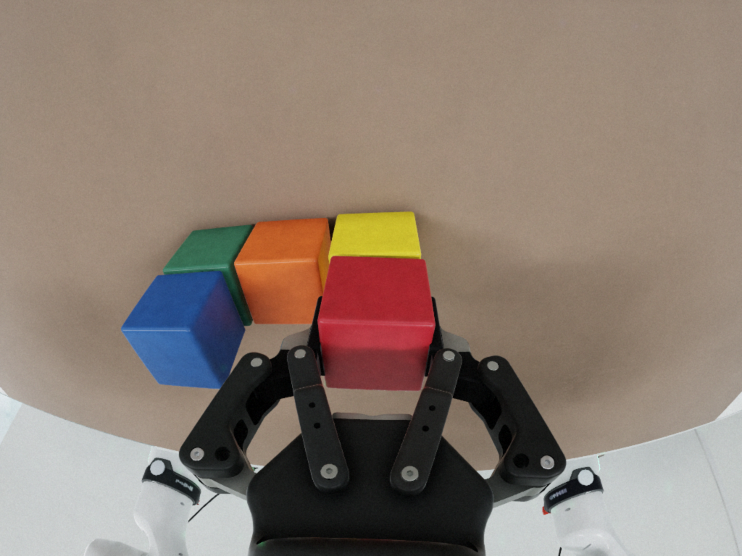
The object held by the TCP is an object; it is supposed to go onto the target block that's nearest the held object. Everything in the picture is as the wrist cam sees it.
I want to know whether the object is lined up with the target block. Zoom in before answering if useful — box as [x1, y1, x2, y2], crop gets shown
[250, 220, 450, 420]
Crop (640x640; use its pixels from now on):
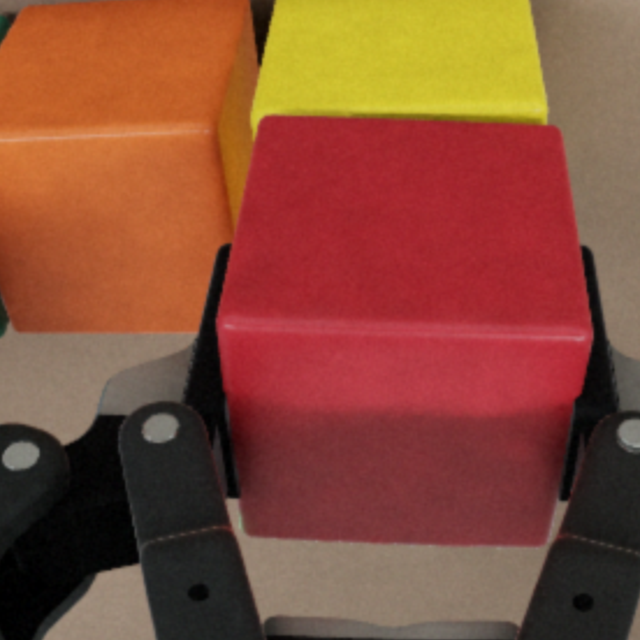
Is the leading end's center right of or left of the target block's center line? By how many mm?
0.3 mm right
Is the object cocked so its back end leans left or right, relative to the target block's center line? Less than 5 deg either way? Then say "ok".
ok
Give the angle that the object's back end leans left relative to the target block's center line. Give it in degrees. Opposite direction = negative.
0.5
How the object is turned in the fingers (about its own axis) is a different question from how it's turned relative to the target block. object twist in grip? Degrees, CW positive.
+1.7°
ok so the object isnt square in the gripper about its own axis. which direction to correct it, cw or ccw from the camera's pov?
ccw
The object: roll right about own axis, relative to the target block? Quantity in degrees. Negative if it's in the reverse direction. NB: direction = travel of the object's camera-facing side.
4.4
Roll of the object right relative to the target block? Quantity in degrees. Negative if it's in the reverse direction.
4.4
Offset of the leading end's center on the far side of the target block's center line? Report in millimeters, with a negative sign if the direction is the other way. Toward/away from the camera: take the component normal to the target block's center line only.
-0.3
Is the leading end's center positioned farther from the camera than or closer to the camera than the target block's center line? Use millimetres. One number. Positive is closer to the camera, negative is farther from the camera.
0.3
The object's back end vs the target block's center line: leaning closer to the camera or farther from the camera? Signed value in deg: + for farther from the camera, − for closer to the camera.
-0.1
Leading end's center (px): (406, 231)
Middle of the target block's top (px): (404, 226)
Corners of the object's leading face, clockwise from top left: (259, 109), (562, 120), (531, 336), (271, 327)
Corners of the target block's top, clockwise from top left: (248, 114), (548, 105), (539, 323), (281, 329)
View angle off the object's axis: 39.6 deg
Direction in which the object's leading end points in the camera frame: [0.03, -0.60, 0.80]
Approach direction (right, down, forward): [0.02, -0.61, 0.80]
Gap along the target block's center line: 1.8 mm
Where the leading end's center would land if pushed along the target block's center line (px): (406, 225)
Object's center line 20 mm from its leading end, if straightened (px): (404, 310)
